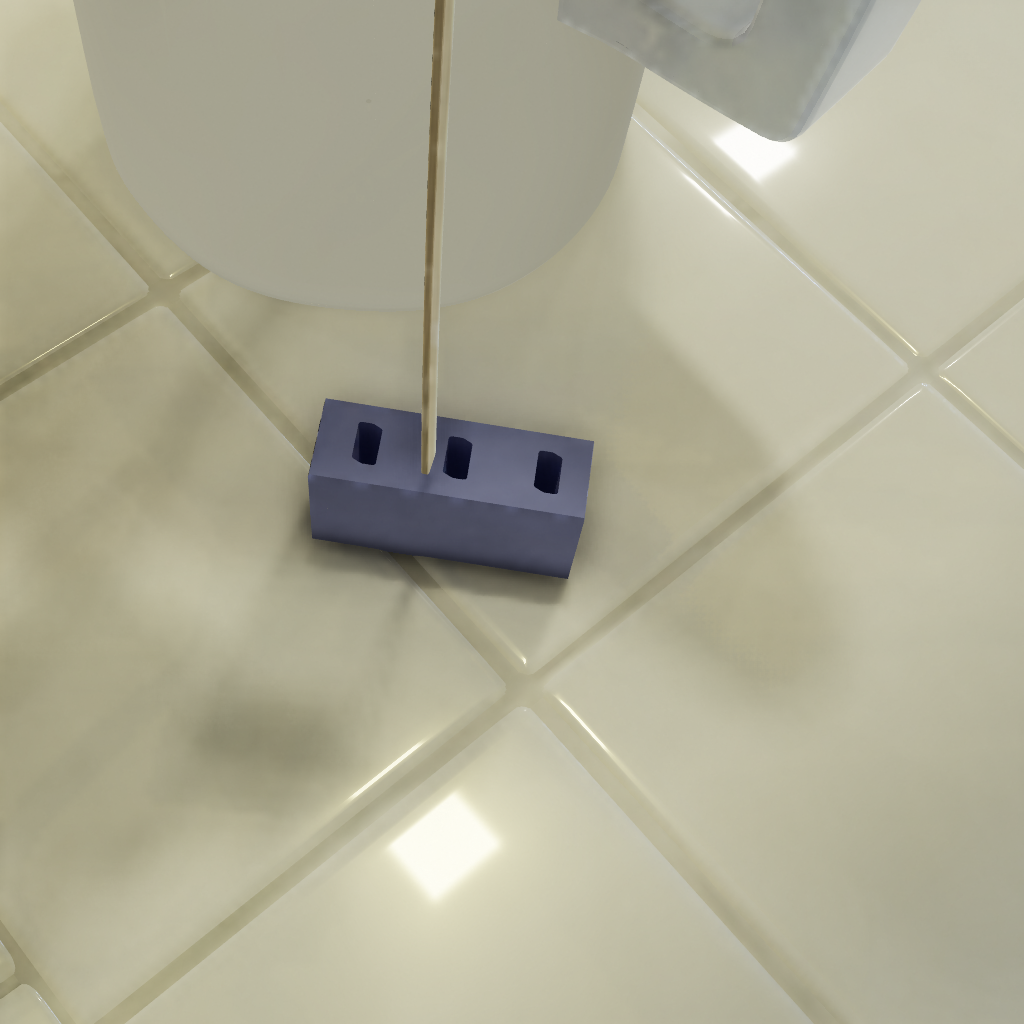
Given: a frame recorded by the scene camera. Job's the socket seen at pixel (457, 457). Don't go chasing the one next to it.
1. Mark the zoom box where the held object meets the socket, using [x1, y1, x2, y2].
[350, 390, 530, 570]
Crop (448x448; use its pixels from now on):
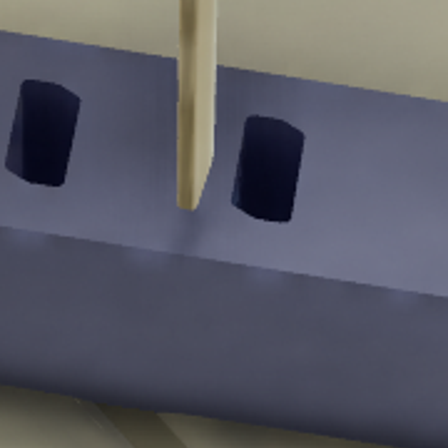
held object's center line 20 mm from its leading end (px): x=203, y=28
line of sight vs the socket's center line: 29.2 degrees
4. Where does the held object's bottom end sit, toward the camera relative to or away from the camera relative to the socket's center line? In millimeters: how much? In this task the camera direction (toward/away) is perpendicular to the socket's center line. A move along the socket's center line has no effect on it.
toward, 4.8 mm
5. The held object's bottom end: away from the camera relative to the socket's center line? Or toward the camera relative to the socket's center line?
toward
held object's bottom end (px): x=195, y=181
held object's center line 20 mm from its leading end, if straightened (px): x=206, y=33
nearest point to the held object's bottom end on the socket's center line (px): x=273, y=128
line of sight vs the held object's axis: 30.0 degrees
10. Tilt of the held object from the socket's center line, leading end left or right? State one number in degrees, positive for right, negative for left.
0.6
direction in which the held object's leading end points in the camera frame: [-0.08, 0.47, 0.88]
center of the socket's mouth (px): x=268, y=168
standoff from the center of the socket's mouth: 5.8 mm
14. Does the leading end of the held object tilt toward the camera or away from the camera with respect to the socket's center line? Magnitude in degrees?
toward, 1.1 degrees
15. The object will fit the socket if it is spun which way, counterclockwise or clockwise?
counterclockwise
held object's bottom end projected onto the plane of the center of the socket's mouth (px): x=192, y=220
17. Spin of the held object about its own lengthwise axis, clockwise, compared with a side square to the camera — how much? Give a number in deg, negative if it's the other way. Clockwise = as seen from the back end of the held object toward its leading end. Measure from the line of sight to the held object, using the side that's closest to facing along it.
13.5
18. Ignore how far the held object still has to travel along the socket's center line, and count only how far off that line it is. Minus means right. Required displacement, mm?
-5.1 mm
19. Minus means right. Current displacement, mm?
5.1 mm
